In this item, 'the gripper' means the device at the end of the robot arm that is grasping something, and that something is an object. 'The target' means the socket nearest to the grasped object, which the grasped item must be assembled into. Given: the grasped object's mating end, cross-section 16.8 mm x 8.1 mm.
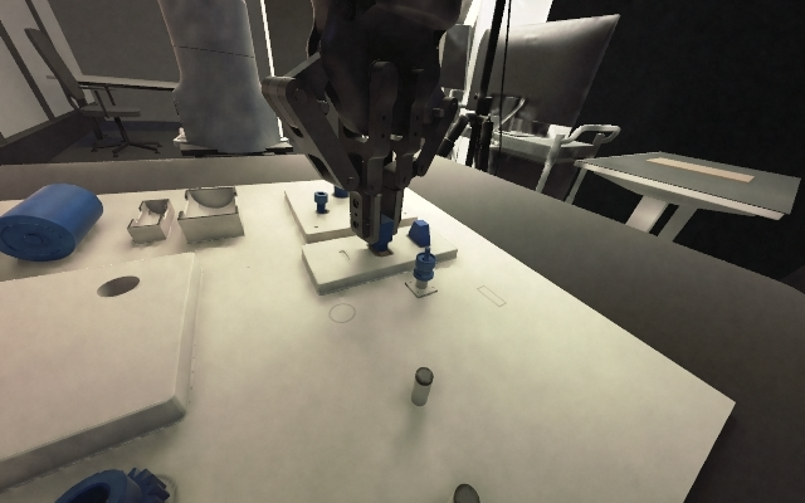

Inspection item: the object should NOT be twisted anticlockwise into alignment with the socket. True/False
True
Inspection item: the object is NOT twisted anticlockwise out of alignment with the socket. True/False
False
